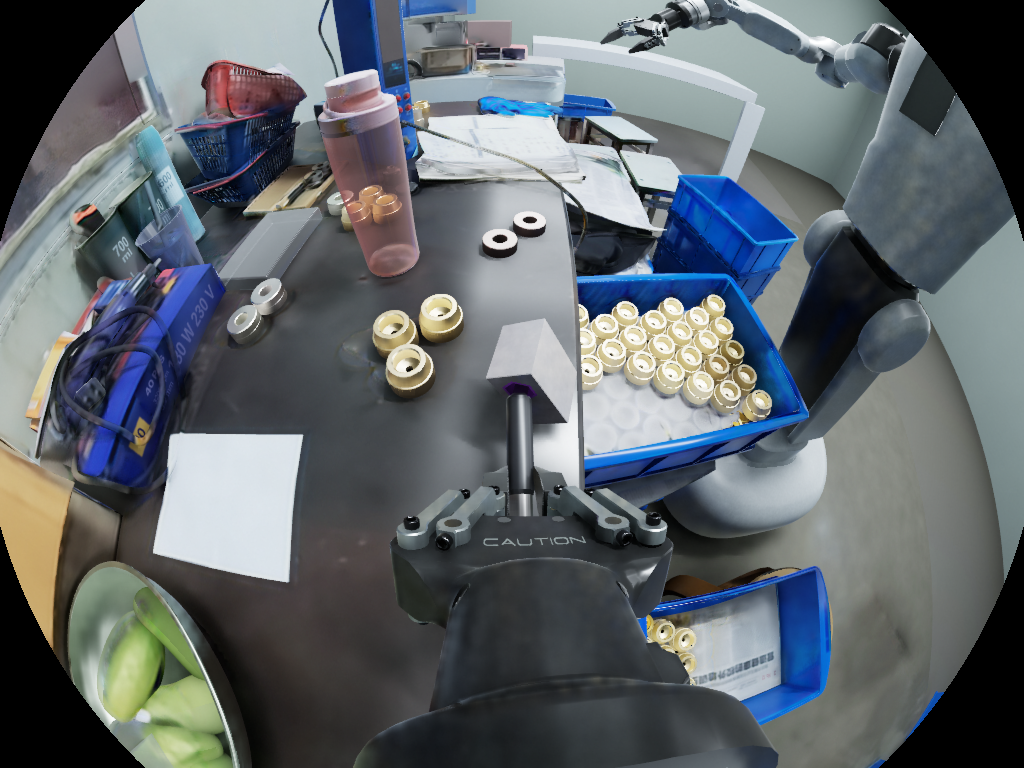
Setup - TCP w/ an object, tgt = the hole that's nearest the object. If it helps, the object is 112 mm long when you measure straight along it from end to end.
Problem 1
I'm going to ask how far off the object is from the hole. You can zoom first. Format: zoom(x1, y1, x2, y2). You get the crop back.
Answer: zoom(440, 340, 580, 480)
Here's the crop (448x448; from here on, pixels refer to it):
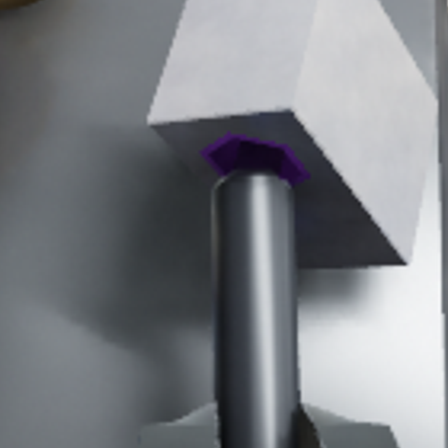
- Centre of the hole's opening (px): (255, 164)
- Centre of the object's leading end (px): (252, 180)
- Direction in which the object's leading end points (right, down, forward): [-0.01, -0.90, 0.44]
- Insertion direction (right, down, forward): [0.23, -0.83, 0.51]
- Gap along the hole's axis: 0.27 cm
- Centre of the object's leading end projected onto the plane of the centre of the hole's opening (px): (255, 169)
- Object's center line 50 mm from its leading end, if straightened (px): (193, 403)
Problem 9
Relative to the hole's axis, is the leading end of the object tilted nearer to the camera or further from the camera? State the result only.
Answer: Nearer
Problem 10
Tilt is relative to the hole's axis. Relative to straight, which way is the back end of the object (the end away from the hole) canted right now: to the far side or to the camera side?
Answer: Far side
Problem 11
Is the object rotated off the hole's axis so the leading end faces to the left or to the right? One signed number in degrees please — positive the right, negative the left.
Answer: -14.5
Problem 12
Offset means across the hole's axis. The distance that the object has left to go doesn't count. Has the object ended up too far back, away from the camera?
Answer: Yes
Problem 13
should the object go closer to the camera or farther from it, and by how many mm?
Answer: closer to the camera, 2.3 mm
